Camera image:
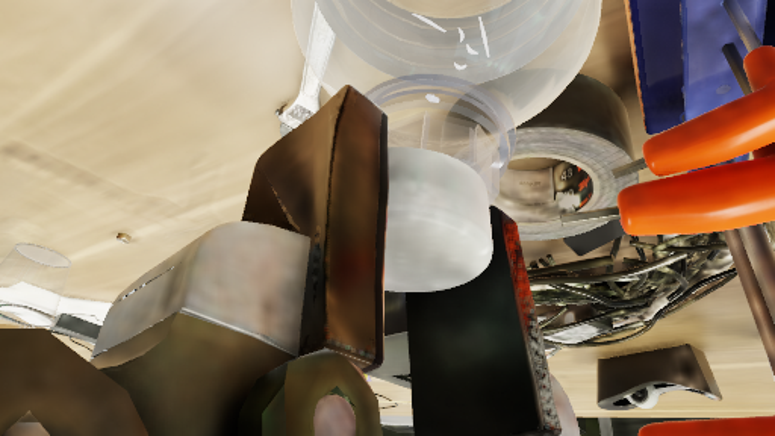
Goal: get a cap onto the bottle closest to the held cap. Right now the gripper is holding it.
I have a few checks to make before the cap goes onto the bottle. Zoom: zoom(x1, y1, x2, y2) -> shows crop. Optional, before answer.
zoom(250, 60, 560, 370)
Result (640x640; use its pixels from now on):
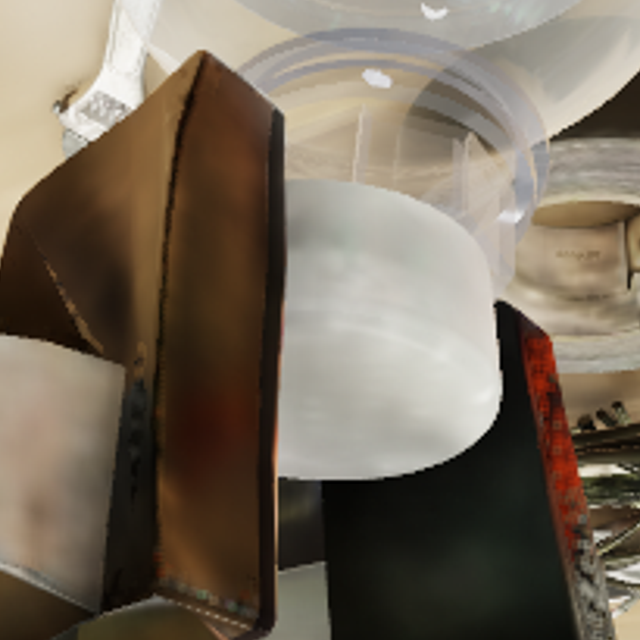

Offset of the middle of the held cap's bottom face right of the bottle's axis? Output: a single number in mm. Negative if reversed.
-4

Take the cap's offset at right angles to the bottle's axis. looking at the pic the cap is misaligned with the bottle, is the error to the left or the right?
to the left

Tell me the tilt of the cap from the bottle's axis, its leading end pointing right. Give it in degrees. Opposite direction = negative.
-3

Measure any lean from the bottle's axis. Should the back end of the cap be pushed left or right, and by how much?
Left, 3°

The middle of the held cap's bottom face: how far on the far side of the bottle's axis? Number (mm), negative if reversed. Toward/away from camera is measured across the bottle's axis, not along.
0

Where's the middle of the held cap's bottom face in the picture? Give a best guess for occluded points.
(318, 287)

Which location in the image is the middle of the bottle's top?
(372, 275)

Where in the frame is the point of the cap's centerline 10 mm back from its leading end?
(309, 400)

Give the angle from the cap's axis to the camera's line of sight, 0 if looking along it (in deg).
56

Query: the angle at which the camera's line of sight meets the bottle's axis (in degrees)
55

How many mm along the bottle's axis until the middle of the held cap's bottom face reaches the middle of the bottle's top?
2 mm

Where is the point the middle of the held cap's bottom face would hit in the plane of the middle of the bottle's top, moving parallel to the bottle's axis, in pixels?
(320, 269)

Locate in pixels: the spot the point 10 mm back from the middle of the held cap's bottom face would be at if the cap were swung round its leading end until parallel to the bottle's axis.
(303, 399)

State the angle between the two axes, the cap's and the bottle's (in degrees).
3
